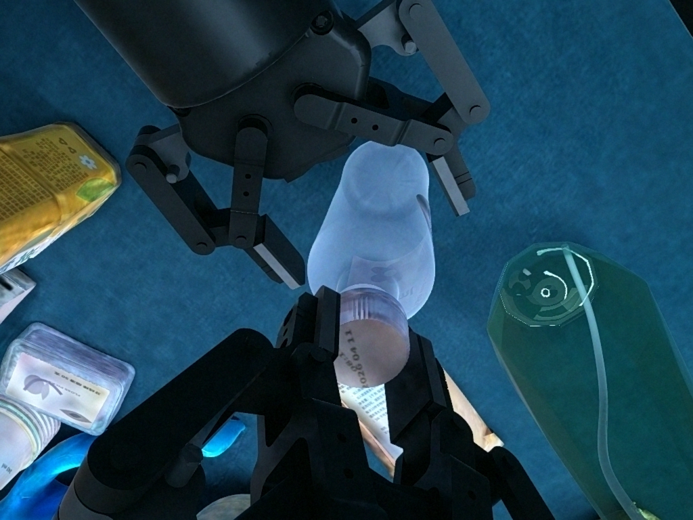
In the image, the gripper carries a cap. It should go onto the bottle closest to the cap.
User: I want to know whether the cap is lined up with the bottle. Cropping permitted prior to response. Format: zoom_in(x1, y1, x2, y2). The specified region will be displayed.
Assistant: zoom_in(270, 210, 420, 360)
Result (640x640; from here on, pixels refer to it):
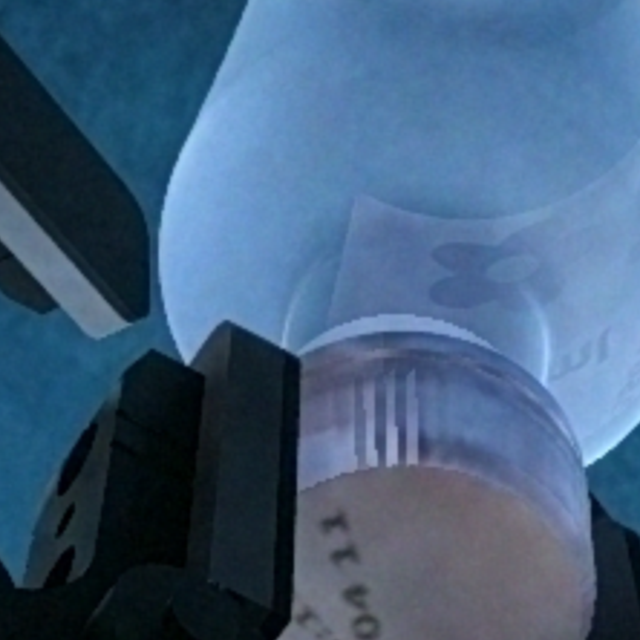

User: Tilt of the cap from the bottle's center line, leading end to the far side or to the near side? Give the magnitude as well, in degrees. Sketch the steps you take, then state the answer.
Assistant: If it were straight, the cap would be seen about 32° from end-on
It's seen about 35° from end-on
Its tail end leans 35 - 32 = 3° to the far side, so its leading end points to the near side
Answer: Near side, 3°

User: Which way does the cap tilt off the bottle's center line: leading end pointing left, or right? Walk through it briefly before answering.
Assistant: Leading end at (396,491)
10 mm back along its center line: (402,559)
If it were straight, that would be at (390,555)
The difference has a component of 12.7 px right
At about 11.98 px/mm, that's 12.7 / 11.98 = 1.1 mm
Its tail end leans asin(1.1 / 10) = 6° that way, so its leading end points left
Answer: Left

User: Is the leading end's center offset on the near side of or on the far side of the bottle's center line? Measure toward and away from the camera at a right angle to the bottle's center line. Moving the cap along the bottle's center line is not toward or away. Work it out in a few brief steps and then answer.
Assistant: Leading end at (396,491), bottle at (401,438)
Gap along the axis ≈ 5.8 mm
Pushed straight on, it lands at (400,457)
Its miss has a component of 19.2 px to the far side
Scale that way ≈ 9.62 px/mm
Offset = 19.2 / 9.62 = 2.0 mm
Answer: Far side
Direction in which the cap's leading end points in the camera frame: [-0.02, -0.46, 0.89]
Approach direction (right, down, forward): [0.08, -0.42, 0.90]
